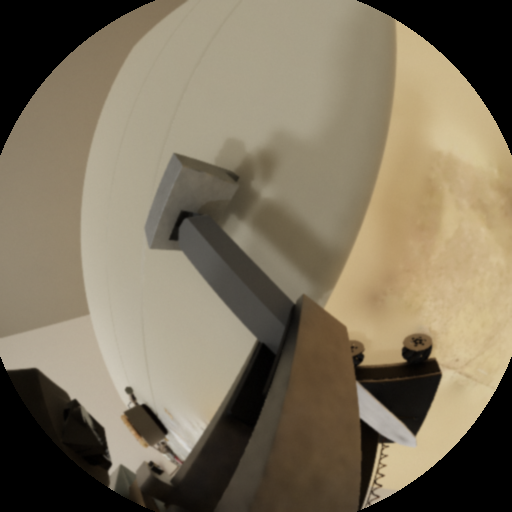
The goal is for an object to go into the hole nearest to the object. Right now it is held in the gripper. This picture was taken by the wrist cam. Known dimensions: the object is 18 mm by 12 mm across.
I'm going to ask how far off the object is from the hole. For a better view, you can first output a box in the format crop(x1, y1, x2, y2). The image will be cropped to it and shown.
crop(90, 160, 300, 370)
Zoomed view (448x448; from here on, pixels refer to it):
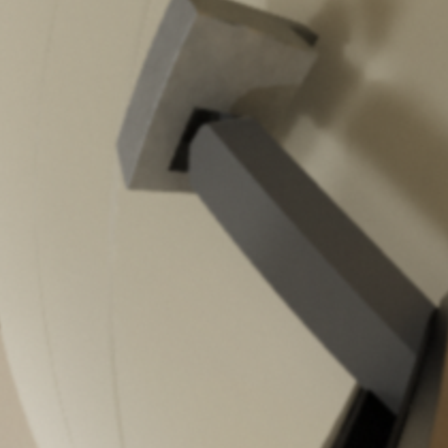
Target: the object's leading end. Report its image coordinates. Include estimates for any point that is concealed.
(211, 141)
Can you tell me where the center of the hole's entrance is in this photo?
(203, 143)
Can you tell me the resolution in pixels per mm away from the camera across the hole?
3.0
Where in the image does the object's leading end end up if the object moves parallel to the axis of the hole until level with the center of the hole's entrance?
(206, 130)
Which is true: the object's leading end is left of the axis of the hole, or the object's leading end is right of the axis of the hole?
right
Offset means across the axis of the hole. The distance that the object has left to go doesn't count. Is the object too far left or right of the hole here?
right
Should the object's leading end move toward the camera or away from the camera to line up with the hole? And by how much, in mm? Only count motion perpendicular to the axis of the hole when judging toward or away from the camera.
3 mm away
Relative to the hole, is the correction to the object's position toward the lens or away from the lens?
Away from the lens
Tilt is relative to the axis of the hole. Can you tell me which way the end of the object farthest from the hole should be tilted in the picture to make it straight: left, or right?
Left
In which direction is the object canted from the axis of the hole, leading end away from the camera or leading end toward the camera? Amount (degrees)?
9.5° toward
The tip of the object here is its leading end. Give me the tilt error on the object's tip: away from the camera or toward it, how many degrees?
Toward the camera, 9.5°
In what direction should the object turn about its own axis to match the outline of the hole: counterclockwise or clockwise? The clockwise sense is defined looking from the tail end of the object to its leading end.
clockwise
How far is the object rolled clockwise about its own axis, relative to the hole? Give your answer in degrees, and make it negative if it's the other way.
-11.2
